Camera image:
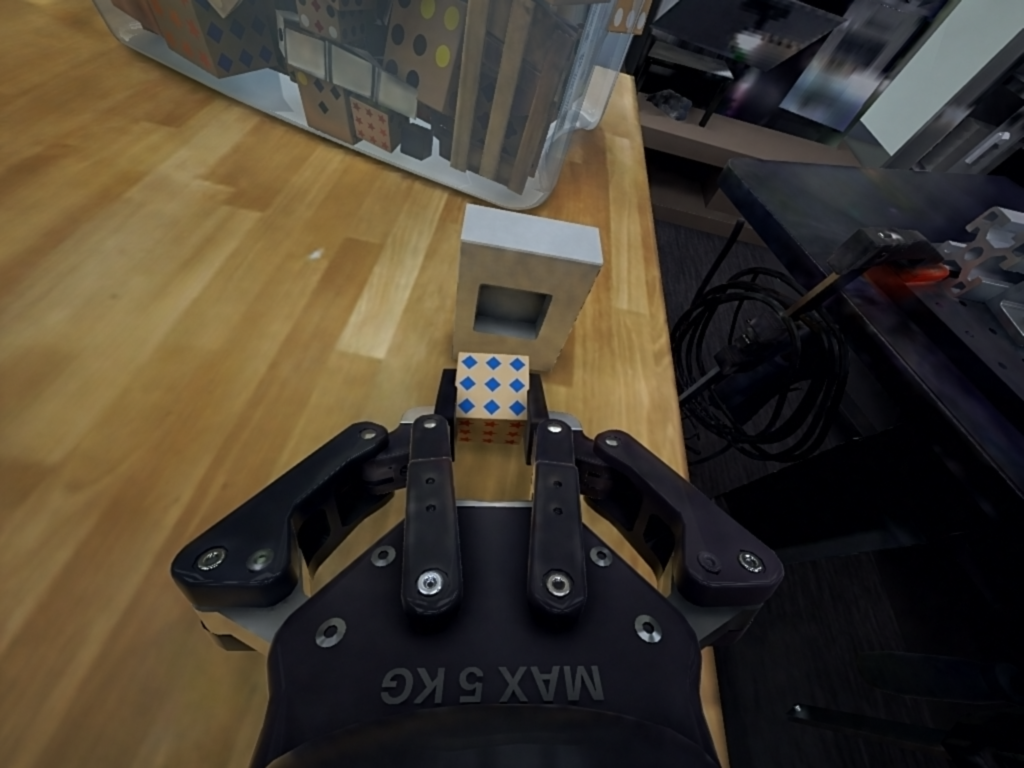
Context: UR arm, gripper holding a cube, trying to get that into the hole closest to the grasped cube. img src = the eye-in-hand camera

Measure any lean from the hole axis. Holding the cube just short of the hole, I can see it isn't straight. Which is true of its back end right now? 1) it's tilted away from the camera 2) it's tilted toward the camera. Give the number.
1

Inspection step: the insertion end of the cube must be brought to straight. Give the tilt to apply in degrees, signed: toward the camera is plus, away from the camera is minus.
-5°

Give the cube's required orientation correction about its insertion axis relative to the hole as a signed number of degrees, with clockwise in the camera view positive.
5°

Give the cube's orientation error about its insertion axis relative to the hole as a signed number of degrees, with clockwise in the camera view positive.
-5°

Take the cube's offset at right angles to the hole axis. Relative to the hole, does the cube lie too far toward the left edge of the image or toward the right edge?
It lies too far toward the left edge.

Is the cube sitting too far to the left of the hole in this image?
Yes

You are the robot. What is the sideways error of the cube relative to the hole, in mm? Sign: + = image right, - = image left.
-7 mm

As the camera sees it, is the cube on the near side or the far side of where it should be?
the far side

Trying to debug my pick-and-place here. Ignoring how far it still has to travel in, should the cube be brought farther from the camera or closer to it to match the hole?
Closer

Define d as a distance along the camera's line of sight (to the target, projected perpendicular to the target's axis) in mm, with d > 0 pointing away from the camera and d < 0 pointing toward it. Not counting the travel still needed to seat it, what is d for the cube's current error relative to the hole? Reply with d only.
6
